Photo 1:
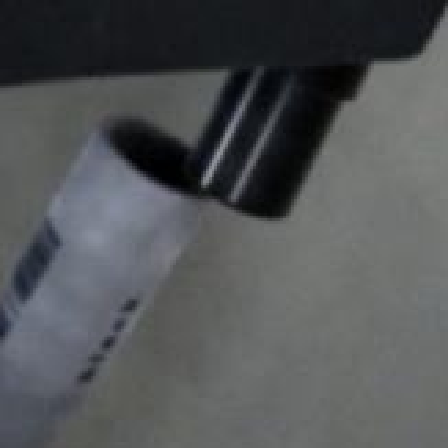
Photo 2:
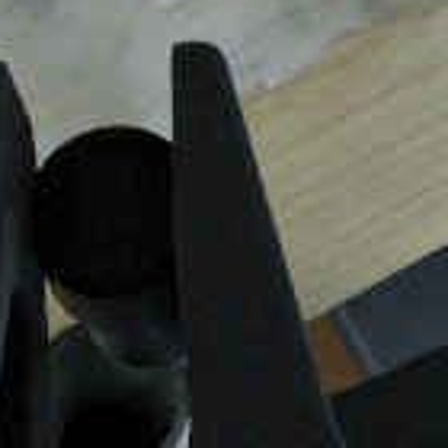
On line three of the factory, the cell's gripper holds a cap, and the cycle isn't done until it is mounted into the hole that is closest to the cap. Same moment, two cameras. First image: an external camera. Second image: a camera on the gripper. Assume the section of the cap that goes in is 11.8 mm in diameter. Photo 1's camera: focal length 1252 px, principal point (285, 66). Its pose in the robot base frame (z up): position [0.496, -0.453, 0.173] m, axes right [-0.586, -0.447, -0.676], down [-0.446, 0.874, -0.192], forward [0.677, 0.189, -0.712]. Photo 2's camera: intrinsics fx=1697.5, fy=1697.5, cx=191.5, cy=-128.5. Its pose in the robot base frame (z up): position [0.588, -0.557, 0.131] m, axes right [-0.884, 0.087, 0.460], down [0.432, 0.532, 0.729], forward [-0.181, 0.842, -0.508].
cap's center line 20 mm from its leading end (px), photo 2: (119, 224)
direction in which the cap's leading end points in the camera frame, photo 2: [0.11, 0.51, 0.85]
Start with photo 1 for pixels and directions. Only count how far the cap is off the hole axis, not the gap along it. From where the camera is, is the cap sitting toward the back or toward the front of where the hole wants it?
front
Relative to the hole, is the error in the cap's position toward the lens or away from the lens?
Toward the lens
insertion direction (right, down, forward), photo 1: [-0.52, 0.81, 0.28]
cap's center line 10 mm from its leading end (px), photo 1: (276, 106)
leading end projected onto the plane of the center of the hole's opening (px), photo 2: (153, 306)
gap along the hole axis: 1.2 mm
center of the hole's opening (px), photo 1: (161, 155)
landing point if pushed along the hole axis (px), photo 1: (230, 202)
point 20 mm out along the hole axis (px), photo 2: (103, 307)
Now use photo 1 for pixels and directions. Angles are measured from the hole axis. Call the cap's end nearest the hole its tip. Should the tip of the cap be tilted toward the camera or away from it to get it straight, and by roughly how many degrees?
Away from the camera, 6°
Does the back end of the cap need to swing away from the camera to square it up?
No
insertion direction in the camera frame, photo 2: [-0.03, 0.58, 0.81]
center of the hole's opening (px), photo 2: (107, 396)
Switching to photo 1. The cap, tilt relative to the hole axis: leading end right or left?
right
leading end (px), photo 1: (235, 193)
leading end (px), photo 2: (153, 301)
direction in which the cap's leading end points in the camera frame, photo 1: [-0.42, 0.89, 0.18]
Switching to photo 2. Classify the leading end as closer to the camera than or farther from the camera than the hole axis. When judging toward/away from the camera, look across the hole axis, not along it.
farther
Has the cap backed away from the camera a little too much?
Yes
